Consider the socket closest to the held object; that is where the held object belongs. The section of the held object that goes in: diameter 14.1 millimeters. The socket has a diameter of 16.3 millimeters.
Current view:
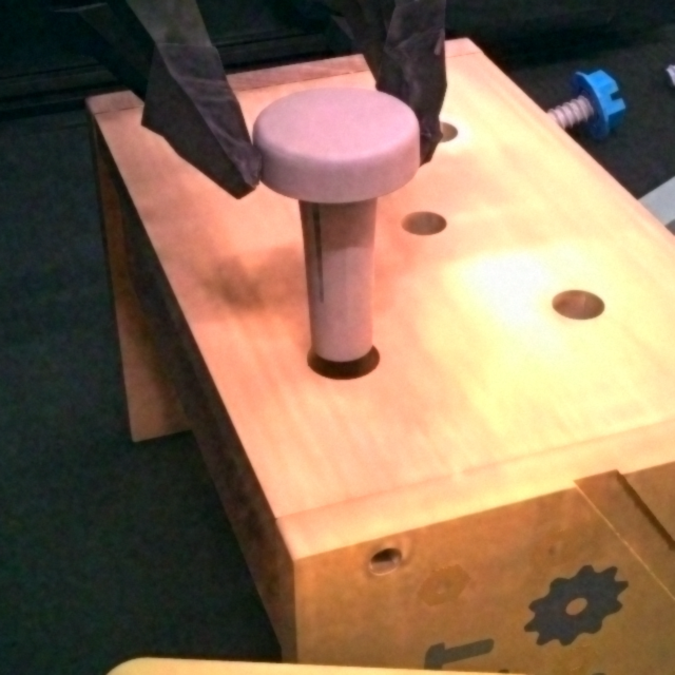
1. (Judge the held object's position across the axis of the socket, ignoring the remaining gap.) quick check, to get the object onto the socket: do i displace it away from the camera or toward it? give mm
toward the camera, 1.7 mm
